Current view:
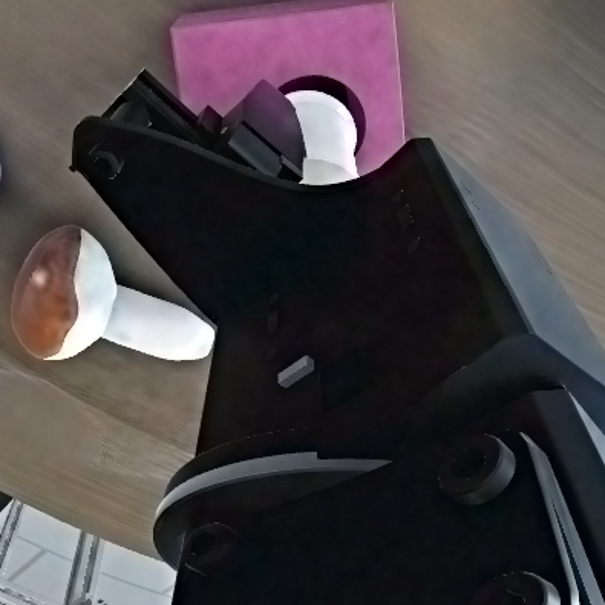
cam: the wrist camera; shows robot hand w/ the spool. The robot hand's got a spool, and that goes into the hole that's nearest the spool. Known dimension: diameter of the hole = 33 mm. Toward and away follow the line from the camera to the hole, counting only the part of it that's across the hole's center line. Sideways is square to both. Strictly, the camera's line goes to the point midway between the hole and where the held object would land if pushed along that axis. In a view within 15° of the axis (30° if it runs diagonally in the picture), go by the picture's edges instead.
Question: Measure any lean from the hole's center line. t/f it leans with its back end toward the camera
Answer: false

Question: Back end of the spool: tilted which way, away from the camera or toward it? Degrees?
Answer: Away from the camera, 2°

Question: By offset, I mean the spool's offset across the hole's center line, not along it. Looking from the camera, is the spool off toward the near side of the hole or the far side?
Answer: Far side

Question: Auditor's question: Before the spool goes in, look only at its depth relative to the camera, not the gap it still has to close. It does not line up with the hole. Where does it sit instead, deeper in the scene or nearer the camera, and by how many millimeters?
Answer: Deeper in the scene, 0.9 mm

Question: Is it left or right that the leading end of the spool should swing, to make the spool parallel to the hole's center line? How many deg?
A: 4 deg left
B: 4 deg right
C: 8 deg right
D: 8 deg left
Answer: D

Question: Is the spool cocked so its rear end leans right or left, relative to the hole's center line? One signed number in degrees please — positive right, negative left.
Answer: -8
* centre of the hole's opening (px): (312, 128)
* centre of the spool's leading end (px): (306, 136)
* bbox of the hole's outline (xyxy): [258, 75, 365, 178]
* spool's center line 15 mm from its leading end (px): (306, 157)
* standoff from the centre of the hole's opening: 2.5 mm
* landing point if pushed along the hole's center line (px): (305, 134)
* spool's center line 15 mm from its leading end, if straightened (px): (313, 152)
